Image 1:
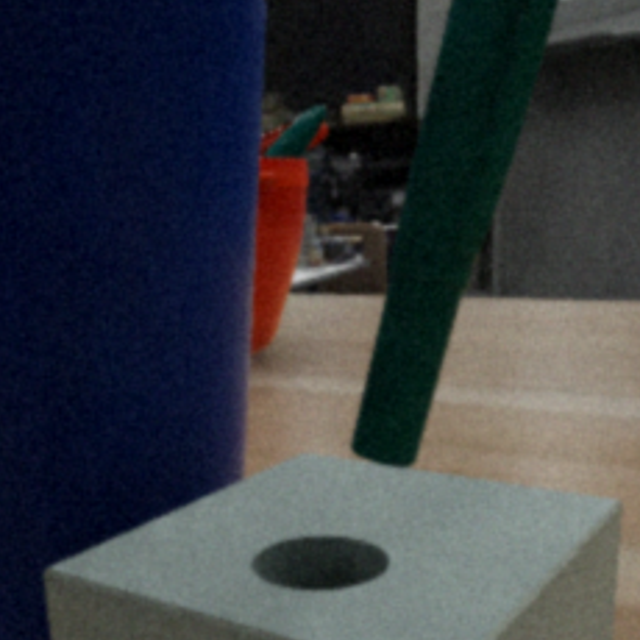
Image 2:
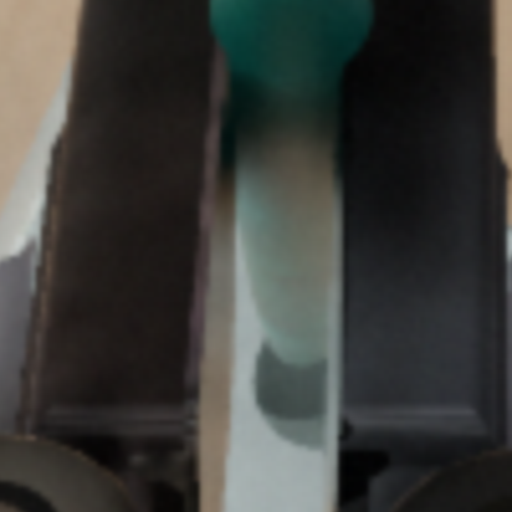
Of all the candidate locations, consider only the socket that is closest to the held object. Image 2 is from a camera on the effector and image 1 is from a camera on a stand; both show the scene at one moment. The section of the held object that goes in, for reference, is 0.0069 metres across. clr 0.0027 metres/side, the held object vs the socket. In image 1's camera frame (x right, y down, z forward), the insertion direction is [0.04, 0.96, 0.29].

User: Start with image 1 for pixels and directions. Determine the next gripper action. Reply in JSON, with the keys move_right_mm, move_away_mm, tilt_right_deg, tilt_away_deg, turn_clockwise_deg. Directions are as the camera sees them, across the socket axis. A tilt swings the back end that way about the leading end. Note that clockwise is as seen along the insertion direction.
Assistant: {"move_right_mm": -5.7, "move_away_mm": -2.3, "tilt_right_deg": -15, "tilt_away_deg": -6, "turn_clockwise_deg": 0}
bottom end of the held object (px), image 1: x=381, y=460
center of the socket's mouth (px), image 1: x=320, y=561
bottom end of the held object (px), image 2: x=302, y=332
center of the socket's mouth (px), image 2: x=323, y=378
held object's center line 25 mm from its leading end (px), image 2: x=301, y=293
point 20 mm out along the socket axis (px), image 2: x=356, y=415
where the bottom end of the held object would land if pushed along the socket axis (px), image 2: x=290, y=318
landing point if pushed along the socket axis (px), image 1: x=382, y=550

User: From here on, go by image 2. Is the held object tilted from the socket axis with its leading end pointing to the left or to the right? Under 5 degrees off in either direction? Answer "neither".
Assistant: right

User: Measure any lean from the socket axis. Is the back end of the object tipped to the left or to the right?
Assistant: left
